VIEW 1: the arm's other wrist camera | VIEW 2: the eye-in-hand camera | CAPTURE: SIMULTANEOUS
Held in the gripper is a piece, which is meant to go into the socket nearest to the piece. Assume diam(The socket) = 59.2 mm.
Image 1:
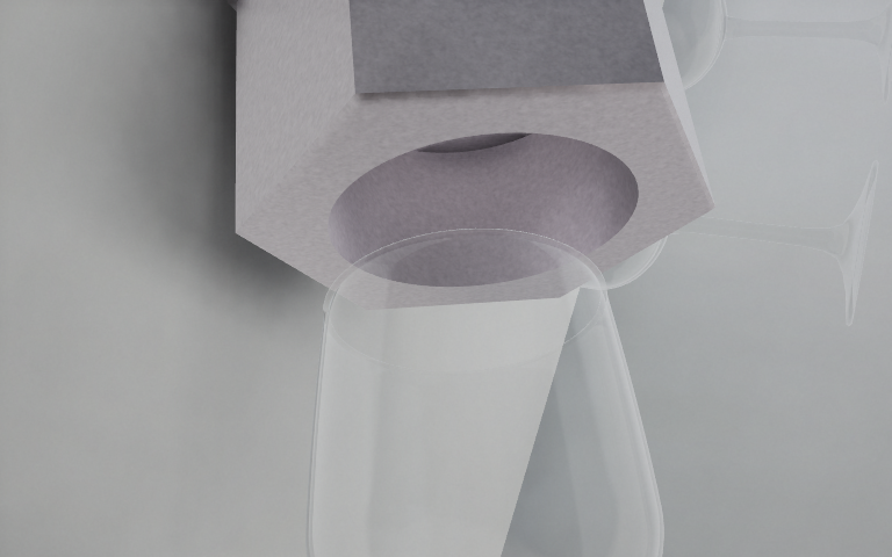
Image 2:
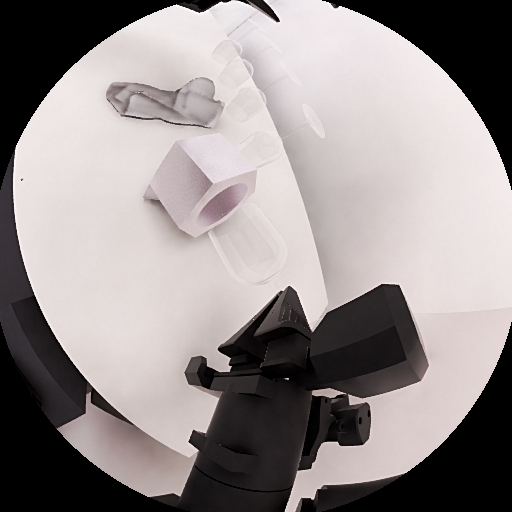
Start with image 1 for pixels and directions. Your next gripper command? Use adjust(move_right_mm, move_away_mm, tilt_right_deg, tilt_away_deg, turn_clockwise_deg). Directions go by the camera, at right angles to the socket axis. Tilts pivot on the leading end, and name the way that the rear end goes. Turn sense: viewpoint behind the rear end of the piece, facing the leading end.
adjust(5.5, -7.1, 2, 8, 0)
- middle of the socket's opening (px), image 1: (483, 222)
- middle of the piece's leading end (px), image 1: (465, 309)
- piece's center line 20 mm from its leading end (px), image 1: (472, 404)
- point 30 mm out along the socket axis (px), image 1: (503, 370)
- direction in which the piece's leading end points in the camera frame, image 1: [-0.05, -0.84, 0.54]
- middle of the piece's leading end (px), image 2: (233, 220)
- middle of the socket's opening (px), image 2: (222, 206)
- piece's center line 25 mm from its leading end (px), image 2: (246, 241)
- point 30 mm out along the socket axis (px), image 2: (242, 230)
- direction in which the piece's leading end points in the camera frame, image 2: [-0.54, -0.83, 0.12]
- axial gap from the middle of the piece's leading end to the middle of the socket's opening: 14.5 mm
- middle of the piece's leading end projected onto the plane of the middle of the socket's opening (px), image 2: (223, 209)
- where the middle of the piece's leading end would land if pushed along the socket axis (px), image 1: (457, 242)
